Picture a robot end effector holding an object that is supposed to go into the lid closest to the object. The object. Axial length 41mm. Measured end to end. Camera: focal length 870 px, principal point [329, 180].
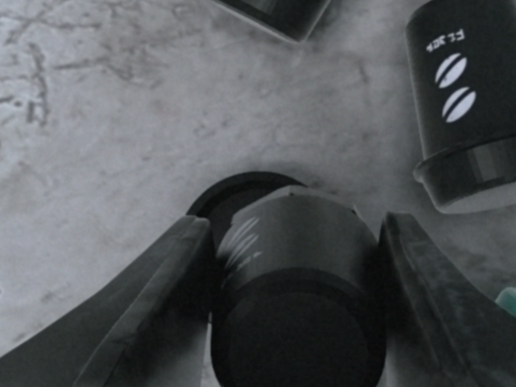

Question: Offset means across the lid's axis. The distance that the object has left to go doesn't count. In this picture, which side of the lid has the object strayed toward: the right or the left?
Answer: It has strayed toward the right.

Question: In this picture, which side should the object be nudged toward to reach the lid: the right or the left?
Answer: It should be nudged toward the left.

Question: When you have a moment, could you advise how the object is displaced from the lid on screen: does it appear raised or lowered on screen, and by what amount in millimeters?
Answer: Lowered, 1.1 mm

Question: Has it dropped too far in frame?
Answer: Yes

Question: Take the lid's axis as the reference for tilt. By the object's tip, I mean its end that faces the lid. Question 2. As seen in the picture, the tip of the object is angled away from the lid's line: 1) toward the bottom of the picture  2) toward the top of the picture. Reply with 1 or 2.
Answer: 2
